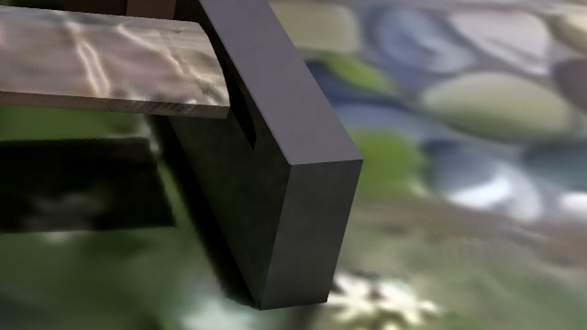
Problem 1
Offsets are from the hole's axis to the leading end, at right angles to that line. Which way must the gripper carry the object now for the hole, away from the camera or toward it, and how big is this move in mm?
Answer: Toward the camera, 5.4 mm.

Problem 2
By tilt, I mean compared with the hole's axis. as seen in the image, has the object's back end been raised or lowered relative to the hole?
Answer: it's been raised.

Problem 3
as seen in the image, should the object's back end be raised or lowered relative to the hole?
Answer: it should be lowered.

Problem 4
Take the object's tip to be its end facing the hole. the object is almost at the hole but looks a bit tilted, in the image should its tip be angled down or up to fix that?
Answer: its tip should be angled up.

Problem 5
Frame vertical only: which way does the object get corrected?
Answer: Toward the bottom

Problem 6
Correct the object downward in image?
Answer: Yes
